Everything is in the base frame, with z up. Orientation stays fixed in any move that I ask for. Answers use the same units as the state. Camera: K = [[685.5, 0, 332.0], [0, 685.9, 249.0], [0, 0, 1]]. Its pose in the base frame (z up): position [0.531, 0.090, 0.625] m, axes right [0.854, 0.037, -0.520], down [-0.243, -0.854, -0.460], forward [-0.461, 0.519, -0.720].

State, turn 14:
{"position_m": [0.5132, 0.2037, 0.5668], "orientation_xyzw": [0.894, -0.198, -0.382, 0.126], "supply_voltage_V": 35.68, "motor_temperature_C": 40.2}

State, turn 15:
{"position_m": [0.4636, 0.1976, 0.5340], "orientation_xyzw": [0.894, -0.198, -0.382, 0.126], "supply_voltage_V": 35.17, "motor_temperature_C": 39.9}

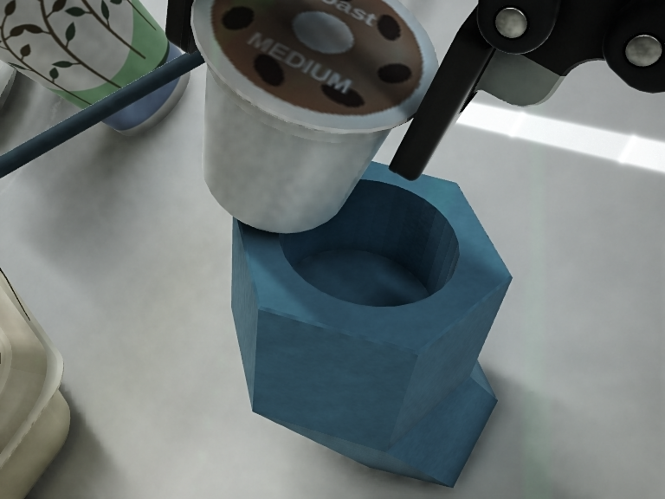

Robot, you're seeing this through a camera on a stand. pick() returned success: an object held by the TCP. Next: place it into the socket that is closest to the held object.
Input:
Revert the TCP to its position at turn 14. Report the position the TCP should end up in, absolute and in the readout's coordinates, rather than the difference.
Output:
[0.5132, 0.2037, 0.5668]

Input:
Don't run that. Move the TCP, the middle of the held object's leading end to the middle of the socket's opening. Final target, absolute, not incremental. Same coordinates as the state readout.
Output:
[0.4816, 0.1834, 0.5172]
